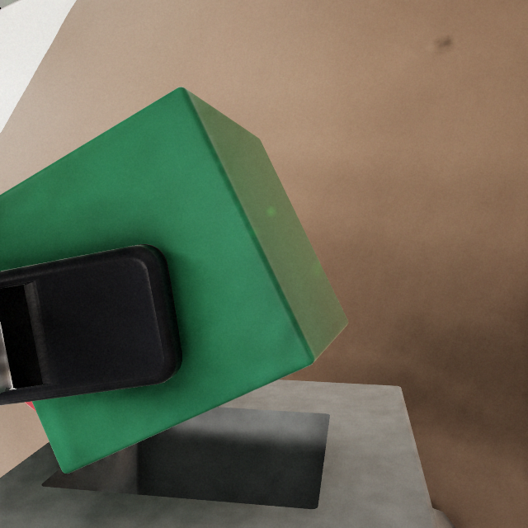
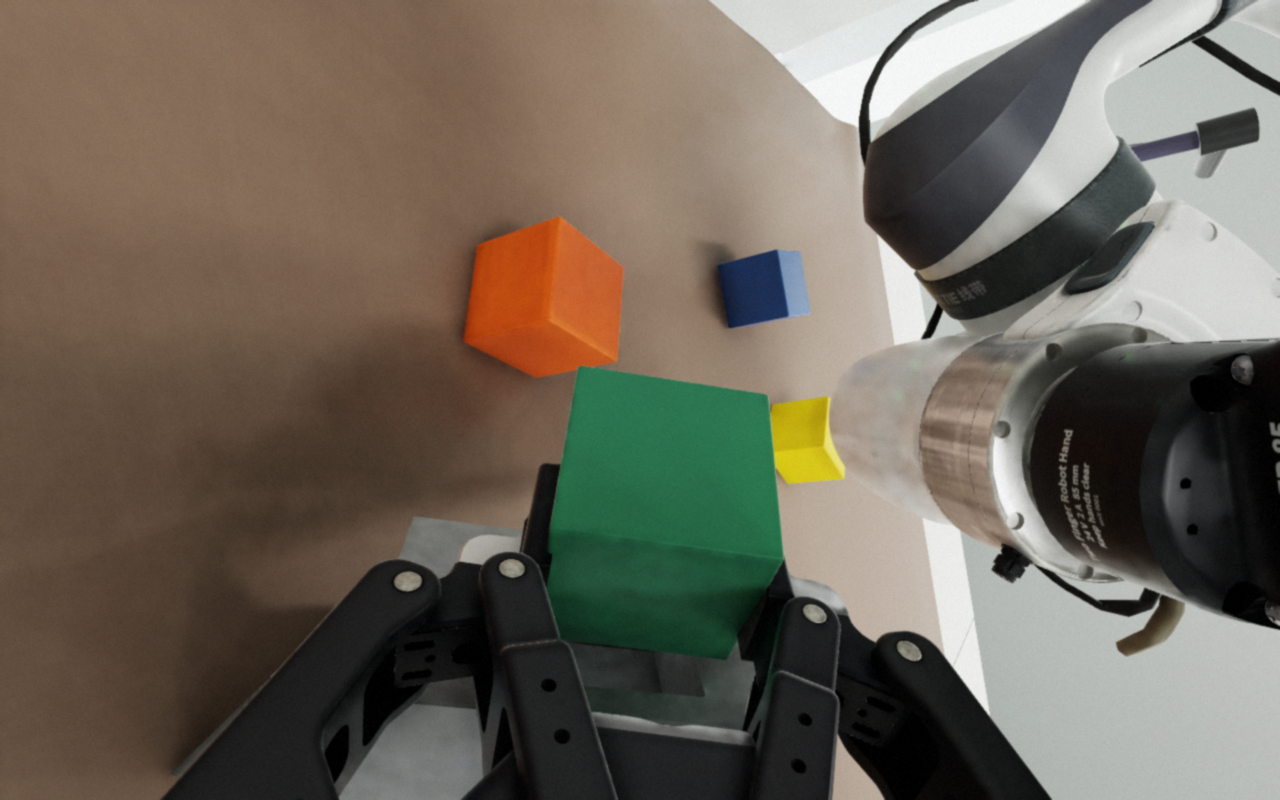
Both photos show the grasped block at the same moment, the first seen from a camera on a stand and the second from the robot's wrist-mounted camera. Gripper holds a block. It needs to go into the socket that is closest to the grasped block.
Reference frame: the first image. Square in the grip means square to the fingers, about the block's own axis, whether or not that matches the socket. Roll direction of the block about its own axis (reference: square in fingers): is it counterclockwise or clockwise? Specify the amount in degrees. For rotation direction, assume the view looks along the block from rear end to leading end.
0°
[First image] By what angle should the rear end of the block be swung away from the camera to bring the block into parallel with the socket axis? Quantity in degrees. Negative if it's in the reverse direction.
-12
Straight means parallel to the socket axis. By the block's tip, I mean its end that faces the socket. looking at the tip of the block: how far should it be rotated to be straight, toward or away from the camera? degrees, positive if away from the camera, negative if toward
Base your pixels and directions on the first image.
+12°
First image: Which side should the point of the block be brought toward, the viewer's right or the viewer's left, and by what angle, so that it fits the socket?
The viewer's left, 25°
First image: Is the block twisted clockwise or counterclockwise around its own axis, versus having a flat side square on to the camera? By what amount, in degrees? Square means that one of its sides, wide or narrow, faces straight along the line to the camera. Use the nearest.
clockwise, 22°
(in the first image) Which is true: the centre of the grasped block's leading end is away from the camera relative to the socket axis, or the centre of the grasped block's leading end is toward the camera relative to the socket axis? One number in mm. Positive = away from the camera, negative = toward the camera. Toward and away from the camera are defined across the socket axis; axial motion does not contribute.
-10.2
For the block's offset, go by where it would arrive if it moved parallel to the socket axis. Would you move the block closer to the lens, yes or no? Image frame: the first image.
No
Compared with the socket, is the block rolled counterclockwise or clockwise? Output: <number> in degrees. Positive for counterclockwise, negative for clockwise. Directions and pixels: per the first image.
-5
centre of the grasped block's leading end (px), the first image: (227,389)
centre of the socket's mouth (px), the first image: (208,444)
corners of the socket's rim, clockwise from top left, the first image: (39,486), (137,402), (330,413), (317,509)
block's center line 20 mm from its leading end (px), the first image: (185,297)
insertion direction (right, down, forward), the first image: [-0.01, 1.00, 0.08]
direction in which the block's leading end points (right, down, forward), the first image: [0.43, 0.90, -0.08]
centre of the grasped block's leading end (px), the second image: (638,565)
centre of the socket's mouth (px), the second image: (596,621)
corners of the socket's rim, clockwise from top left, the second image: (507,559), (672,580), (705,697), (495,677)
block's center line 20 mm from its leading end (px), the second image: (651,523)
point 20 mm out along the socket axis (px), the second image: (611,557)
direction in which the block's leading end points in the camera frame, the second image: [-0.16, 0.69, 0.71]
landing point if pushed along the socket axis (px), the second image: (627,611)
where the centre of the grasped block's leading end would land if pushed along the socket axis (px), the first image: (226,463)
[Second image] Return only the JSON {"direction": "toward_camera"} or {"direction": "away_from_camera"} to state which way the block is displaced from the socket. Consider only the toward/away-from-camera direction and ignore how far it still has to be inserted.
{"direction": "away_from_camera"}
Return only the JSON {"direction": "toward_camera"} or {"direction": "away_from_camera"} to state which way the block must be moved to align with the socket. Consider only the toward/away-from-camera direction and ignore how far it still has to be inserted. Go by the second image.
{"direction": "toward_camera"}
